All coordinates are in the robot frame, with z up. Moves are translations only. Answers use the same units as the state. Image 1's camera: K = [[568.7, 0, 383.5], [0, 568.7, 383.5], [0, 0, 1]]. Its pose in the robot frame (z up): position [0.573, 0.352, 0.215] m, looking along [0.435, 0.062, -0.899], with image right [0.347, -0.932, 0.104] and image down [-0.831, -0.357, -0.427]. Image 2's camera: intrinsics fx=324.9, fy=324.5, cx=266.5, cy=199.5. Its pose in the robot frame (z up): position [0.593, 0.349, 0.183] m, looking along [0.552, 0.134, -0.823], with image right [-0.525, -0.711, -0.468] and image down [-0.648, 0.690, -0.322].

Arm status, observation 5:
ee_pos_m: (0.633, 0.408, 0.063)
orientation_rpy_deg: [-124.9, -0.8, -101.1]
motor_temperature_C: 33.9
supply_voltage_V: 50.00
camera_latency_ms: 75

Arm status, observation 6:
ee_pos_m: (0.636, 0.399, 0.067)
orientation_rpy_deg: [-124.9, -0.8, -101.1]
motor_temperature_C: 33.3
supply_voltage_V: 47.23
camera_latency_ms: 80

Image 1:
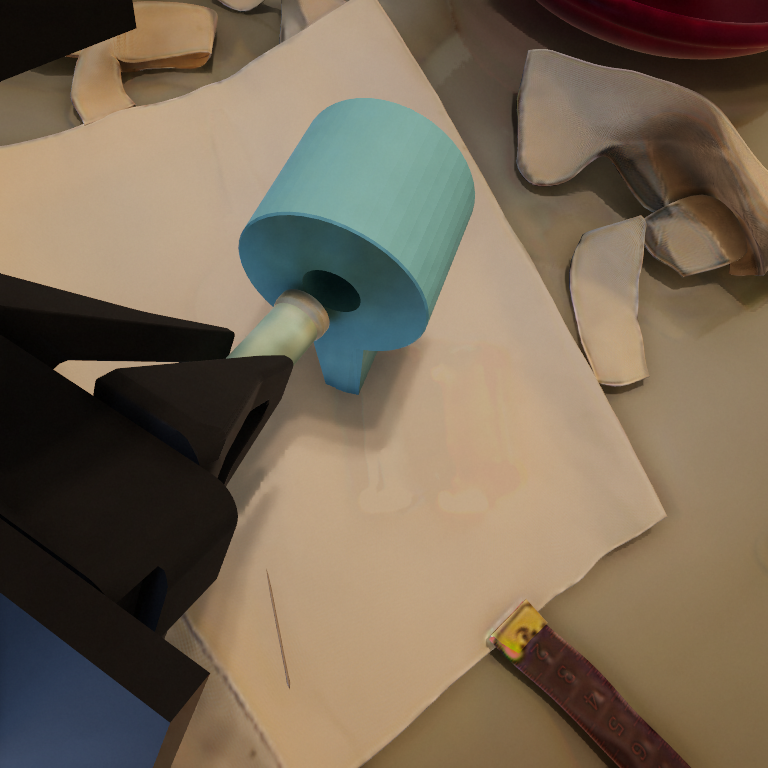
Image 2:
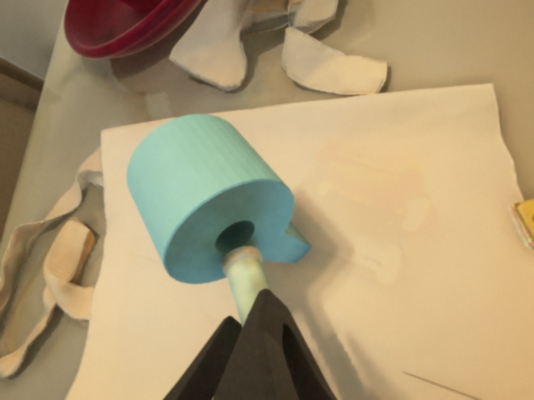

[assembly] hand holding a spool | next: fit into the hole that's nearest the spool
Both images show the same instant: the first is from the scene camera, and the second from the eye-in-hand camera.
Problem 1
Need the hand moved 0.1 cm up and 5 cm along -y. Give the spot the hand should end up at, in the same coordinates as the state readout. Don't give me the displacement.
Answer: (0.636, 0.349, 0.068)
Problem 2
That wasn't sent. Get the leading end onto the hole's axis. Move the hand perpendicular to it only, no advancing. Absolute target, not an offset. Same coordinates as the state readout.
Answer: (0.636, 0.392, 0.078)
